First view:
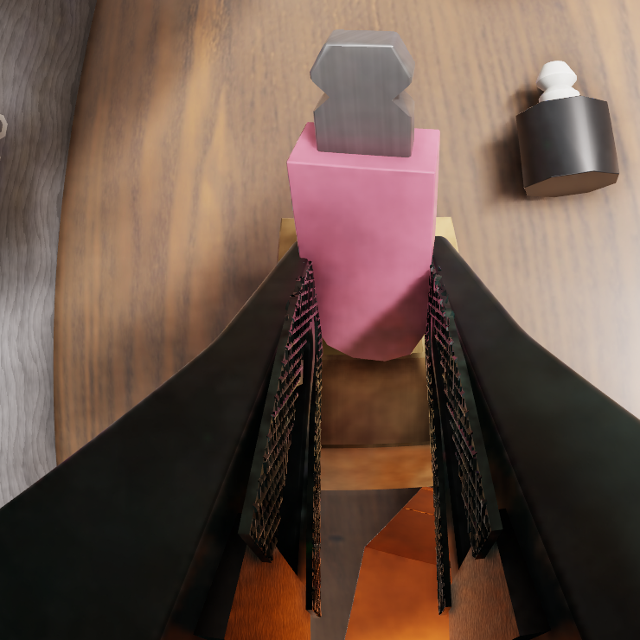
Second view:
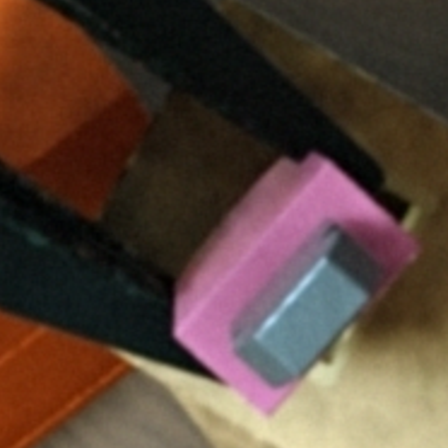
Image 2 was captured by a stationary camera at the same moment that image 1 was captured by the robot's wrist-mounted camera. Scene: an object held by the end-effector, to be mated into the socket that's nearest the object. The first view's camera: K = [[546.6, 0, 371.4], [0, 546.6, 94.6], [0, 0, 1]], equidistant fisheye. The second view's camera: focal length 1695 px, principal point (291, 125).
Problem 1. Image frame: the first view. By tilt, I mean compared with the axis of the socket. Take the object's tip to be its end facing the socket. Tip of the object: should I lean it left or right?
Left.
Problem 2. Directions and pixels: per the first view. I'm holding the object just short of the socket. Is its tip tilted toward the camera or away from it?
Toward the camera.
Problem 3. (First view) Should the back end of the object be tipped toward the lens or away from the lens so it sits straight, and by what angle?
Toward the lens, 6°
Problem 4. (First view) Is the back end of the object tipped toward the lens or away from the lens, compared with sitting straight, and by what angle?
Away from the lens, 6°
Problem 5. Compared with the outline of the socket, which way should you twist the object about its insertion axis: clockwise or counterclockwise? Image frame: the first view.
Twist it counterclockwise.
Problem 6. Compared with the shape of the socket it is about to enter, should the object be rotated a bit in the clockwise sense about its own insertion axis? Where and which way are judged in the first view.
No
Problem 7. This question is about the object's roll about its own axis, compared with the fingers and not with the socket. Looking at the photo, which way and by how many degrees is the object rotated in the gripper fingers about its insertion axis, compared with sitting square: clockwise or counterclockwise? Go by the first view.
clockwise, 10°
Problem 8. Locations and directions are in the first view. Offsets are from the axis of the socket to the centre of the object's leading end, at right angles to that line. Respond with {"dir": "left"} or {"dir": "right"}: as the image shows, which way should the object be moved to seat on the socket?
{"dir": "left"}
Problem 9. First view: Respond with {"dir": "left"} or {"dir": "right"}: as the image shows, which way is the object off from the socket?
{"dir": "right"}
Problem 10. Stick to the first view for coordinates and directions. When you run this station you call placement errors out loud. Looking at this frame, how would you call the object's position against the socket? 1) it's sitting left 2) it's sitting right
2
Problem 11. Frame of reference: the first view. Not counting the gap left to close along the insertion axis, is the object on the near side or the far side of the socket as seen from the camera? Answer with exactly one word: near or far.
near
